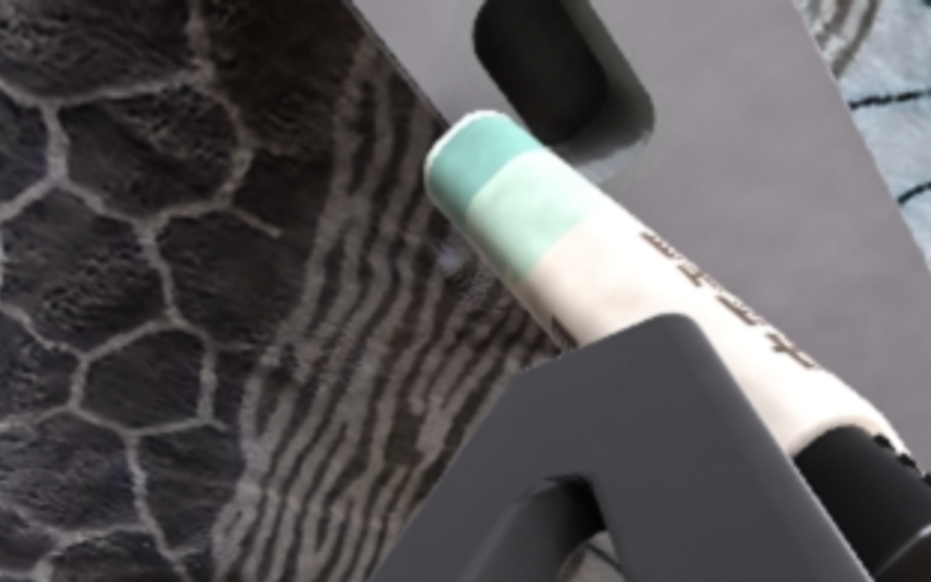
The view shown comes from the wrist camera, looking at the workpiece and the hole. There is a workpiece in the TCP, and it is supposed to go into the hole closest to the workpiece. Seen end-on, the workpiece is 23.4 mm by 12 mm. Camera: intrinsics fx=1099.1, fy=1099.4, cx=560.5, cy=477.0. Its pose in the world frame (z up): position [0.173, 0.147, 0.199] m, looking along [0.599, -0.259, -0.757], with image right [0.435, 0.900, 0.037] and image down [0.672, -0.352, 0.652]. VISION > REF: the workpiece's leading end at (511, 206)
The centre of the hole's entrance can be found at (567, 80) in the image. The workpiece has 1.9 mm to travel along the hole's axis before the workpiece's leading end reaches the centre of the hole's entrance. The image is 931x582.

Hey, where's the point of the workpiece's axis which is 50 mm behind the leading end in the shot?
(729, 418)

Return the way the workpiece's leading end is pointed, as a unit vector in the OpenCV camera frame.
[-0.37, -0.52, 0.77]

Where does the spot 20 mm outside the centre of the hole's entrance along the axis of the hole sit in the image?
(634, 128)

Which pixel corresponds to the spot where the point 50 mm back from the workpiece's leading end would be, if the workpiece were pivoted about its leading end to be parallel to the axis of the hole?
(692, 416)

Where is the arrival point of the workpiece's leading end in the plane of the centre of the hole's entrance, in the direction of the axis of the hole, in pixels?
(507, 201)

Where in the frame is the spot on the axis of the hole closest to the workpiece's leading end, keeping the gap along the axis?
(573, 84)

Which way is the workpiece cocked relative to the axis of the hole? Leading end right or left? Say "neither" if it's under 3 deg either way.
left

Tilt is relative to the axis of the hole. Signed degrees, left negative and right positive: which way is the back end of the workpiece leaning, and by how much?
+4°

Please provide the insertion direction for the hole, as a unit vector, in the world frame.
[0.00, -0.30, -0.95]

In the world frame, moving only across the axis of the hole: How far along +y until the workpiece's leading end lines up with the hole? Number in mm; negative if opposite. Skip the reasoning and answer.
11.6

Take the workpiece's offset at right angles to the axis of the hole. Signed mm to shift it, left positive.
-7.2 mm

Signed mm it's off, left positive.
7.2 mm

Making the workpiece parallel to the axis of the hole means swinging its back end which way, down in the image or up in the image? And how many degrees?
up, 1 deg

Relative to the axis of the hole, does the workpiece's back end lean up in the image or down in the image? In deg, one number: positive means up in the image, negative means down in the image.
-1

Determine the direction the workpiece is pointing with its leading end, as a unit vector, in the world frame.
[-0.04, -0.35, -0.94]

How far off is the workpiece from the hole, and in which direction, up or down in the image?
12.7 mm down

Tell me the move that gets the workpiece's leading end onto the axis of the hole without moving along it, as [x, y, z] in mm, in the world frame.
[-8.0, 11.6, -3.7]

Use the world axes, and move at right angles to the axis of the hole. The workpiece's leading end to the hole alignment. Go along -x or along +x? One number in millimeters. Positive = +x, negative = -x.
-8.0

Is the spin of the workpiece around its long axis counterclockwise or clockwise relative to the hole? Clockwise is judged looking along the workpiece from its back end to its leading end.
counterclockwise

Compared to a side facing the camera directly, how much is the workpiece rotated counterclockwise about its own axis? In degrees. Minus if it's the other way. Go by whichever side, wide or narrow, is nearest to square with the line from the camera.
-4

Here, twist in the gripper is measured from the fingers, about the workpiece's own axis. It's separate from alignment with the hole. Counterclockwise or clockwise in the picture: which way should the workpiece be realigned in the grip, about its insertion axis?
clockwise
